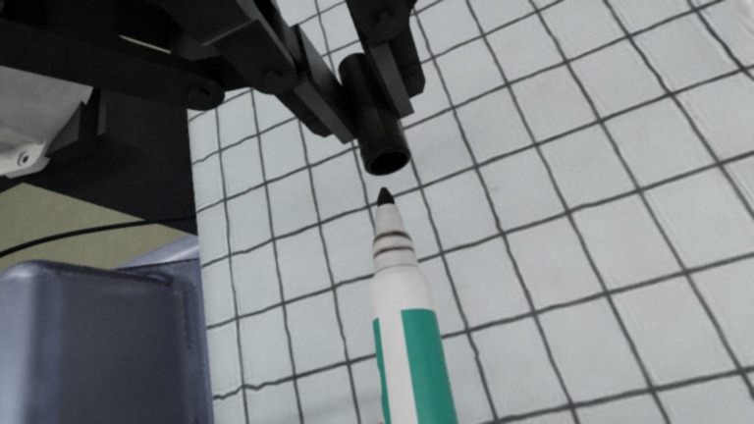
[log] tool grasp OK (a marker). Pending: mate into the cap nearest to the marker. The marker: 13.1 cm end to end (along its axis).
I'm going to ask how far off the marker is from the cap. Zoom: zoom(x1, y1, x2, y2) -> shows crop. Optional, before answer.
zoom(270, 100, 440, 270)
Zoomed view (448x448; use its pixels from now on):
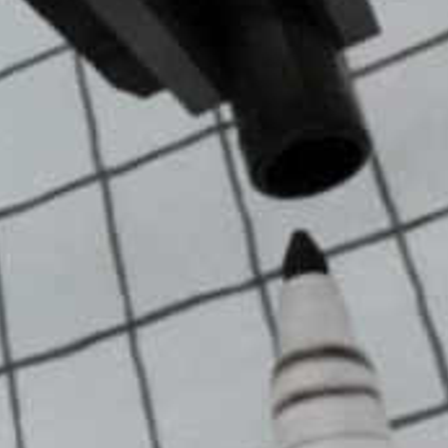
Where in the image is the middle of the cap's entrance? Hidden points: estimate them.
[312, 166]
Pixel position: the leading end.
[299, 232]
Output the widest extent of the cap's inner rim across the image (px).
103
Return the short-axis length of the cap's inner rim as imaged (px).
51
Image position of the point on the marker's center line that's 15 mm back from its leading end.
[317, 343]
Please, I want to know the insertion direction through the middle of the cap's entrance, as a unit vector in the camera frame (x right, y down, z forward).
[-0.27, -0.88, 0.39]
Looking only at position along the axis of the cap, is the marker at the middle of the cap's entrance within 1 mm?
no
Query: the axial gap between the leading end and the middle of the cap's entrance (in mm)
9.8
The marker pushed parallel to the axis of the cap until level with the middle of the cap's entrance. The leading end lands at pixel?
[276, 162]
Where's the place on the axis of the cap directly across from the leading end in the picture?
[335, 234]
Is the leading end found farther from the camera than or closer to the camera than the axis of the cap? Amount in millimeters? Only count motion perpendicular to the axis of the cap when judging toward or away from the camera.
3.7 mm closer
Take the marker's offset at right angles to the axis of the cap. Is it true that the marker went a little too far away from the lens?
No
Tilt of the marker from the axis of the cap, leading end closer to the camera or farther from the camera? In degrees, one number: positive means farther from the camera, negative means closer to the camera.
10
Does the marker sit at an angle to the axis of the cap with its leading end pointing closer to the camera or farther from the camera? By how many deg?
10° farther
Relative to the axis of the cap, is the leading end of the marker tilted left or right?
right
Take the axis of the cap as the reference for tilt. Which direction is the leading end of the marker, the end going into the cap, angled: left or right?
right
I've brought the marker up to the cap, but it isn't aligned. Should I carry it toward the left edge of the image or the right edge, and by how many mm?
The right edge, 4.0 mm
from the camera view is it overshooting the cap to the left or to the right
to the left
